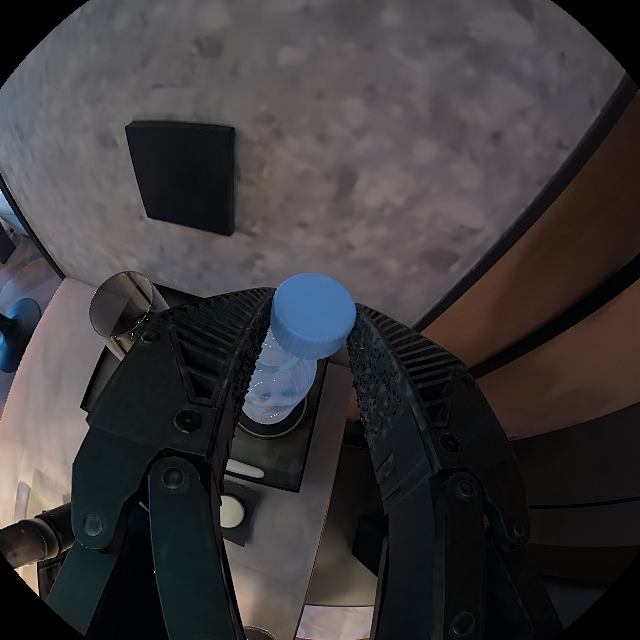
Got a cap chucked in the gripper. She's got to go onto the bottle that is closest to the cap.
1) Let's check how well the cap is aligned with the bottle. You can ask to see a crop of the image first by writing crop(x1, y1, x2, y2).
crop(220, 260, 380, 420)
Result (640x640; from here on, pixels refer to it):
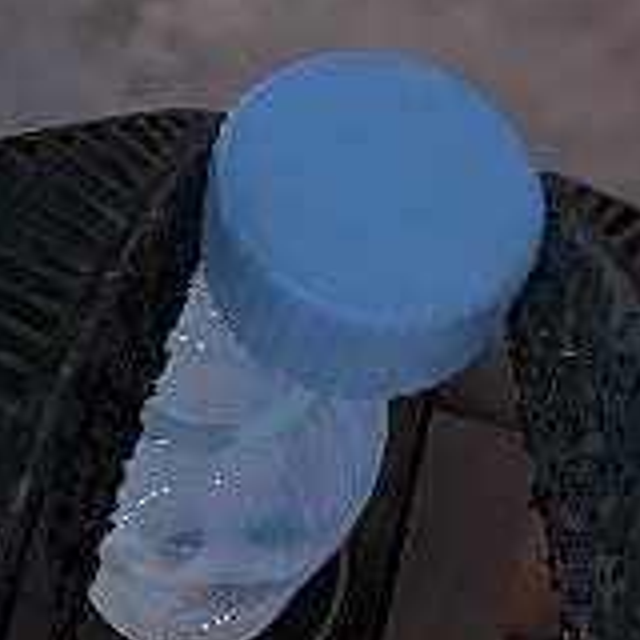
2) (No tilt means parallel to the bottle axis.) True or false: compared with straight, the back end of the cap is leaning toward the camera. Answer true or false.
false
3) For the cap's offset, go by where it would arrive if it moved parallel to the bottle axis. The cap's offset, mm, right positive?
13.8 mm
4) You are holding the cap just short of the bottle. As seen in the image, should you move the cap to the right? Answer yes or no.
No
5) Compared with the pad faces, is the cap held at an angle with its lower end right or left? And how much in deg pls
0.3° right
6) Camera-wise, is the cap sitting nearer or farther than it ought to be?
nearer
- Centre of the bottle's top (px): (215, 302)
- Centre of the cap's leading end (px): (356, 257)
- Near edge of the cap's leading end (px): (328, 396)
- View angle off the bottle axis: 24.4°
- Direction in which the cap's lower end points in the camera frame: [-0.21, 0.53, 0.82]
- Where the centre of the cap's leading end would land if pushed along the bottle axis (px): (315, 367)
